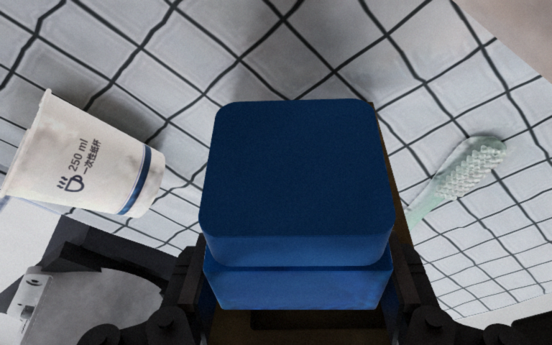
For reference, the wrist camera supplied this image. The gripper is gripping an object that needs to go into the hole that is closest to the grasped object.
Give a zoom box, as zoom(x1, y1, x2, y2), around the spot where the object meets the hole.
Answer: zoom(130, 15, 460, 345)
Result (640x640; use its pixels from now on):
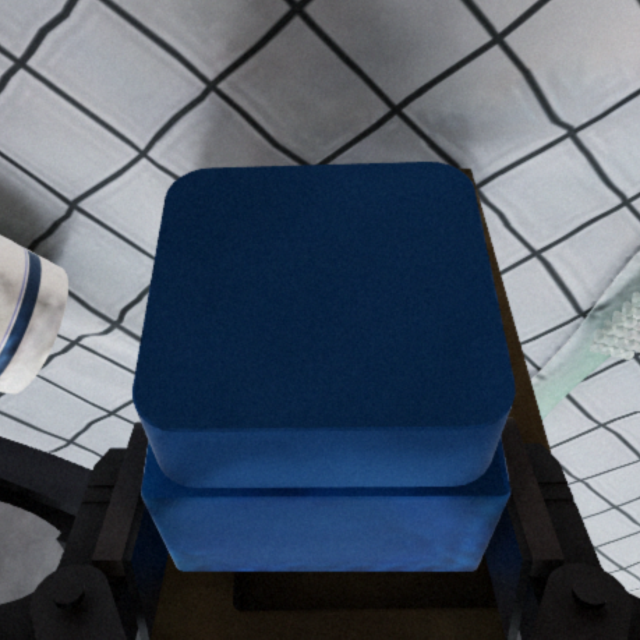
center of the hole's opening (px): (371,471)
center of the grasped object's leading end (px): (323,435)
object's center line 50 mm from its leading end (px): (320,302)
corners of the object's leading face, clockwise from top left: (201,328), (444,324), (479,572), (174,571)
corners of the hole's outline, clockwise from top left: (241,366), (481,361), (538,606), (232,611)
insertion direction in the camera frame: [0.02, 0.66, 0.75]
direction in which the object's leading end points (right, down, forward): [0.05, 0.62, 0.78]
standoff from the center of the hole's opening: 18 mm
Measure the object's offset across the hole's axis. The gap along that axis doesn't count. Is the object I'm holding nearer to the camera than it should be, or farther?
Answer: It's nearer than it should be.
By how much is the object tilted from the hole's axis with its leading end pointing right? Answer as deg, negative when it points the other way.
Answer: 1
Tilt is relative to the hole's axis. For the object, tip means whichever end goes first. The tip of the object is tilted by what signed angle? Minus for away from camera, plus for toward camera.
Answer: -3°
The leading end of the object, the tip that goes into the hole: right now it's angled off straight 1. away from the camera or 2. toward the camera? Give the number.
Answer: 1
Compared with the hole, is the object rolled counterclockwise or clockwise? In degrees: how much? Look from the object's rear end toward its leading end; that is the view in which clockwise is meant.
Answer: clockwise, 2°
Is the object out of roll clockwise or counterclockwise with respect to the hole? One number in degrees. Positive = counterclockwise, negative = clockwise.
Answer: -2
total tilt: 4°
